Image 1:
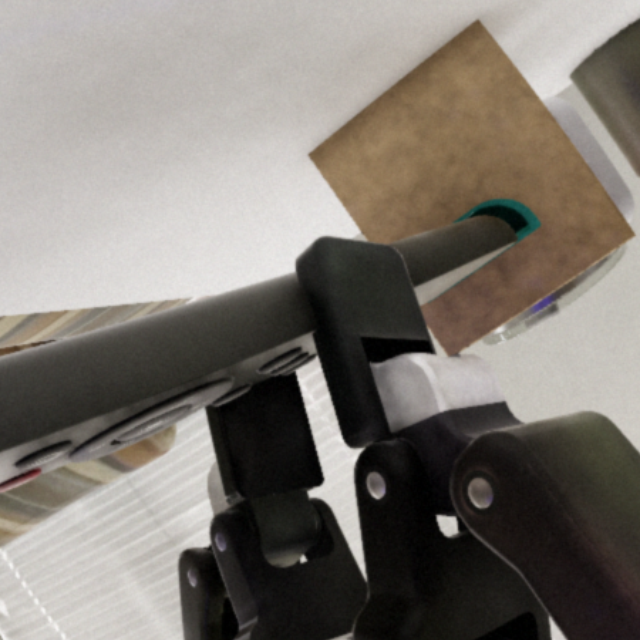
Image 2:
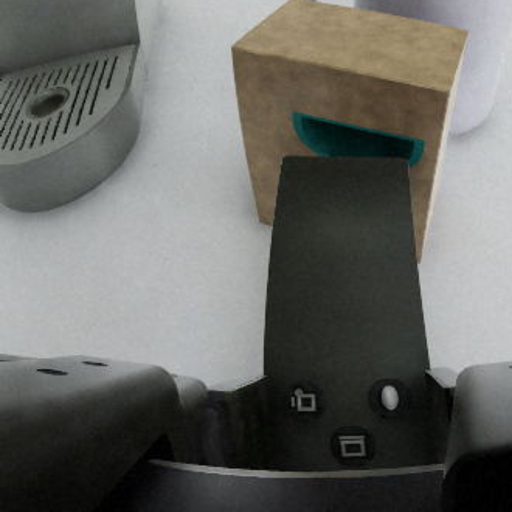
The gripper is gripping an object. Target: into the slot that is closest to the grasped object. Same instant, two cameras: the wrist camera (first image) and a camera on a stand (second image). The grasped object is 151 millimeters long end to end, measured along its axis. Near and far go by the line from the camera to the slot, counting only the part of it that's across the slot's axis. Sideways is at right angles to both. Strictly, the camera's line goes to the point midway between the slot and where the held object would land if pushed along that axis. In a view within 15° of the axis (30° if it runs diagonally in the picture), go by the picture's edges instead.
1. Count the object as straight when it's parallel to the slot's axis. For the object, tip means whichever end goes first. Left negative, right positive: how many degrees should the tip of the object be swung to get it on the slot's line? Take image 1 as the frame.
-18.2°
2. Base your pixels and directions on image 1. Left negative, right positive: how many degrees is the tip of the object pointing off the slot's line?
18.2°
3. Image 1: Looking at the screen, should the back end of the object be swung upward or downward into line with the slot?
upward
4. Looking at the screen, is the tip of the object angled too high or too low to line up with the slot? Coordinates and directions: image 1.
Too high
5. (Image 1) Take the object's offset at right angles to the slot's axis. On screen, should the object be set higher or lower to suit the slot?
higher
